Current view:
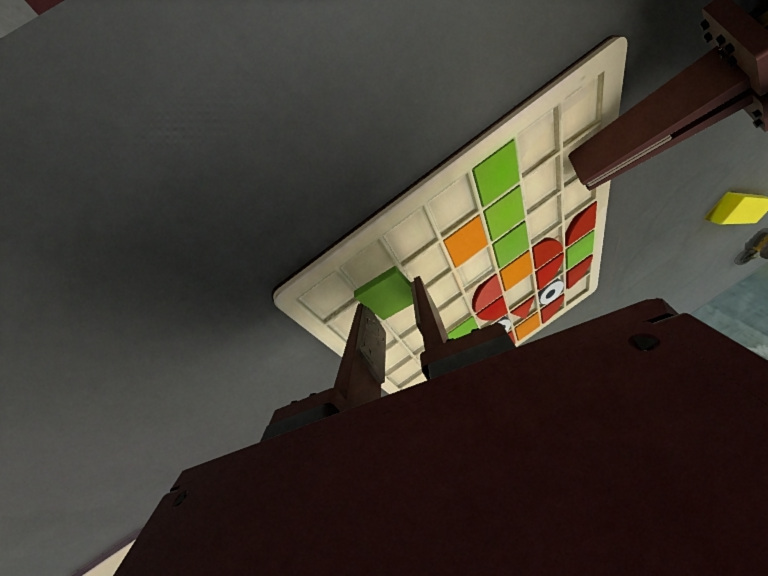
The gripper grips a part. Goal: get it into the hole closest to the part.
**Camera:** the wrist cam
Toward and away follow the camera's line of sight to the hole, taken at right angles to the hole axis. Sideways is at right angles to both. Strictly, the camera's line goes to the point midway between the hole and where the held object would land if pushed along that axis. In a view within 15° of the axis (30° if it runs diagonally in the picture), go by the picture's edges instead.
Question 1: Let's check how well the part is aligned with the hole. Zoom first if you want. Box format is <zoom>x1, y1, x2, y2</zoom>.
<zoom>300, 190, 450, 340</zoom>
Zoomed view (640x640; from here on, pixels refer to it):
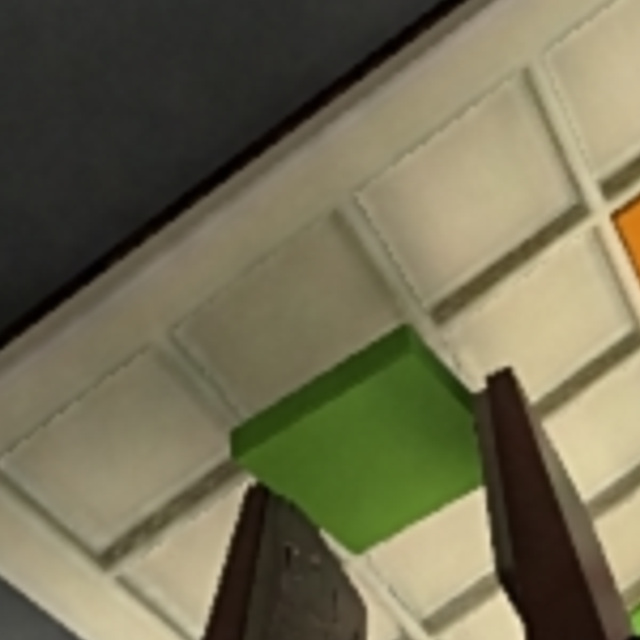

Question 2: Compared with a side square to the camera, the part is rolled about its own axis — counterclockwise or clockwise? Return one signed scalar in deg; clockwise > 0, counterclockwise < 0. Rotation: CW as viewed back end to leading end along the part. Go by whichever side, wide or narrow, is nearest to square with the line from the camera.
-25.8

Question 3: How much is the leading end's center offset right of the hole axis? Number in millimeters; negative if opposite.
0.4

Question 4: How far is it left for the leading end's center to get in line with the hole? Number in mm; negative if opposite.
0.4

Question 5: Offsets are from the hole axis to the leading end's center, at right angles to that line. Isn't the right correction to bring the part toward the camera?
Yes

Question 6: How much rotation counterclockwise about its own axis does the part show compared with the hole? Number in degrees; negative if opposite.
8.6

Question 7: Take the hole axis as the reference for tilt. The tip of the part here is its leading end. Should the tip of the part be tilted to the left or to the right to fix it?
The tip should be tilted to the left.

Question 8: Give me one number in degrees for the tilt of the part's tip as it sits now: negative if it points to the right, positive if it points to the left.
-15.9°

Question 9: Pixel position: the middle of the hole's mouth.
(302, 334)

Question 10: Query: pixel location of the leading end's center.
(375, 435)

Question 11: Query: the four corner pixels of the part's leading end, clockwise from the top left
(226, 432), (405, 321), (516, 438), (350, 532)

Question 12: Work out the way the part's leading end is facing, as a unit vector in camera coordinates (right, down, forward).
[-0.14, -0.70, 0.70]

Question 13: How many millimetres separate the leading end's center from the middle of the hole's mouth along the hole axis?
19.3 mm

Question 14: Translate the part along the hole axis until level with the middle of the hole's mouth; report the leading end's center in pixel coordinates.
(318, 353)
